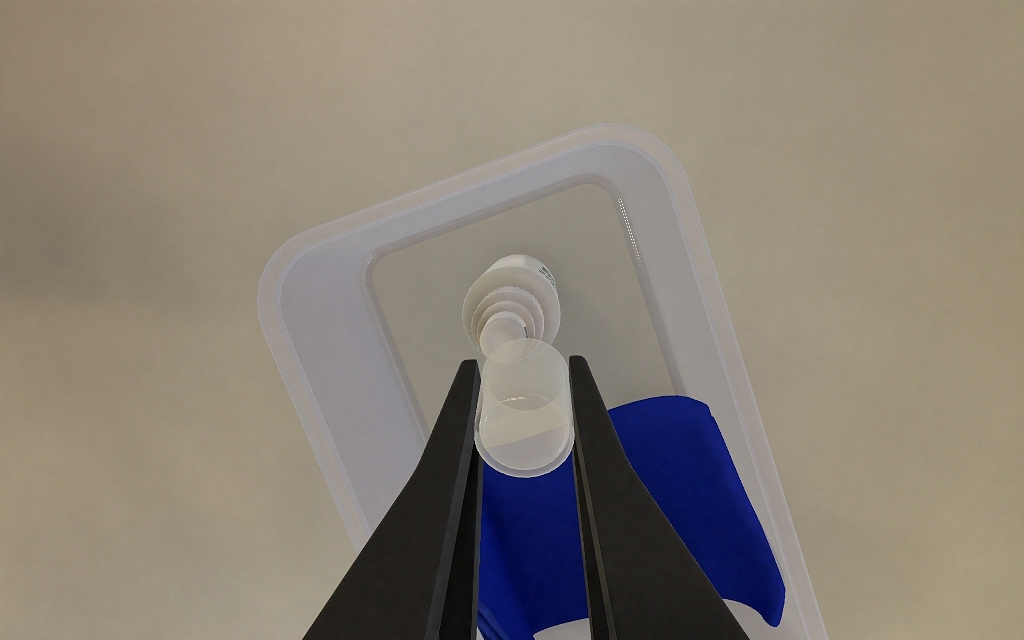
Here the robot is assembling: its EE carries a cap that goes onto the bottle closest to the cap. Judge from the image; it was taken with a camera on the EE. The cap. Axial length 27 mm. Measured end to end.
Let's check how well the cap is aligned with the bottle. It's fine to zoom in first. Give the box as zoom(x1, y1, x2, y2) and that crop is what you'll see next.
zoom(410, 270, 620, 480)
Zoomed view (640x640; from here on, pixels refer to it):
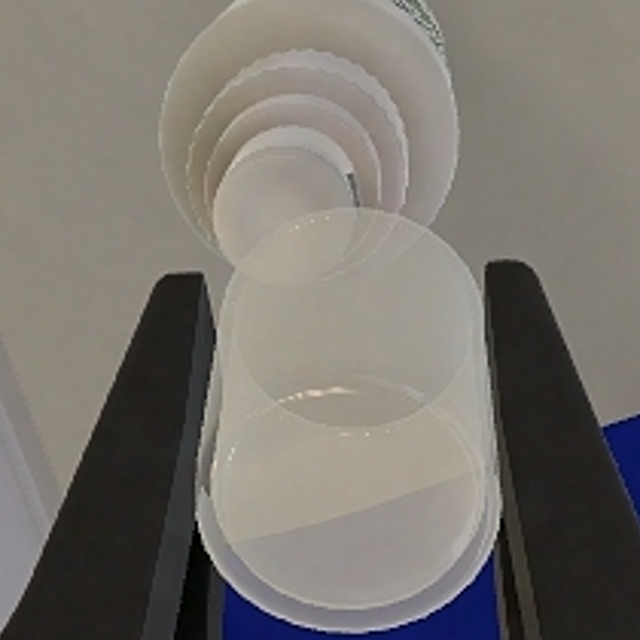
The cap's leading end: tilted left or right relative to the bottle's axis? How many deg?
1° left
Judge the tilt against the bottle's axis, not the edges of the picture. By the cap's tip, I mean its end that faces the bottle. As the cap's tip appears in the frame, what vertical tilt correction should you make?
Tip tilted down
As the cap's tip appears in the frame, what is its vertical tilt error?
Tip tilted up
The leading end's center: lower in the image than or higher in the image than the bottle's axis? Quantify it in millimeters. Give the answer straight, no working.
3.6 mm lower
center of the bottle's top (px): (283, 218)
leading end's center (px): (352, 324)
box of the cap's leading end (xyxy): [221, 205, 483, 436]
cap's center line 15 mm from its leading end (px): (349, 421)
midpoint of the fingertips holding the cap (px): (347, 304)
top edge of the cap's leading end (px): (352, 204)
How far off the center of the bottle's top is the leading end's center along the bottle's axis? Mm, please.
Can't tell exactly when looking along the axis: roughly 11 to 29 mm. A side view would help.
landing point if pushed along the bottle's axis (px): (359, 256)
